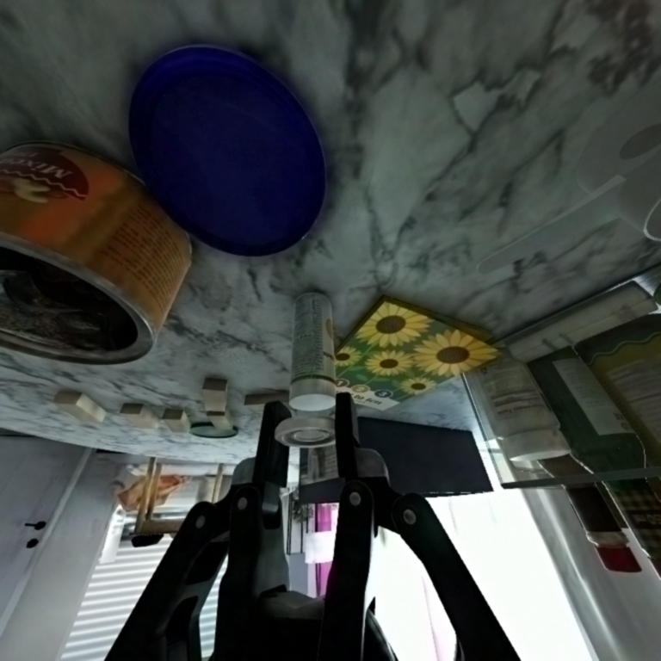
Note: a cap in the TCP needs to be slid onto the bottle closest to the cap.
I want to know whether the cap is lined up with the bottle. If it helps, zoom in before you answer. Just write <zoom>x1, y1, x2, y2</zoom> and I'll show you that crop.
<zoom>240, 340, 370, 470</zoom>
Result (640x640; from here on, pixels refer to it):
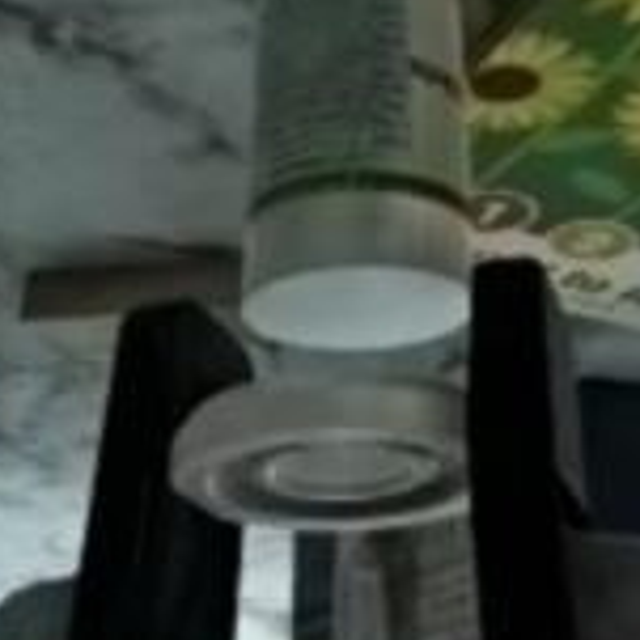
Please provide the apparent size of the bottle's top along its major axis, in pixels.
237 px
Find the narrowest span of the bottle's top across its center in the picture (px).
84 px
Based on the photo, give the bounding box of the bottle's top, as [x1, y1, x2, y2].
[240, 267, 477, 351]
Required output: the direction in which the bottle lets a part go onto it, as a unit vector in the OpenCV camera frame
[-0.04, -0.80, 0.59]
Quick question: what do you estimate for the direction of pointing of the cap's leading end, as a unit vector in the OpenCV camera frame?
[-0.04, -0.77, 0.64]
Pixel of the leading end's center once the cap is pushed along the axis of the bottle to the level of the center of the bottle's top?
(344,255)
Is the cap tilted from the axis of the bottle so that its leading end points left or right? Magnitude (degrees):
0 degrees
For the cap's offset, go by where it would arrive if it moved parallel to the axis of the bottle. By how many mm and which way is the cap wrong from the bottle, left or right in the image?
1.8 mm left
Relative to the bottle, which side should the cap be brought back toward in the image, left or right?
Right
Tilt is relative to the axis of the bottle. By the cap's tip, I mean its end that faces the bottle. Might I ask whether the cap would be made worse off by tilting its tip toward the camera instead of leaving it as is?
No
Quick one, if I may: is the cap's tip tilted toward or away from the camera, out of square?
Away
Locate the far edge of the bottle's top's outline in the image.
(359,351)
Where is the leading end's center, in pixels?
(343,426)
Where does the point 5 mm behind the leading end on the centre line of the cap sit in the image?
(342,476)
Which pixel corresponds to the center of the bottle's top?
(359,312)
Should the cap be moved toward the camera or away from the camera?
away from the camera
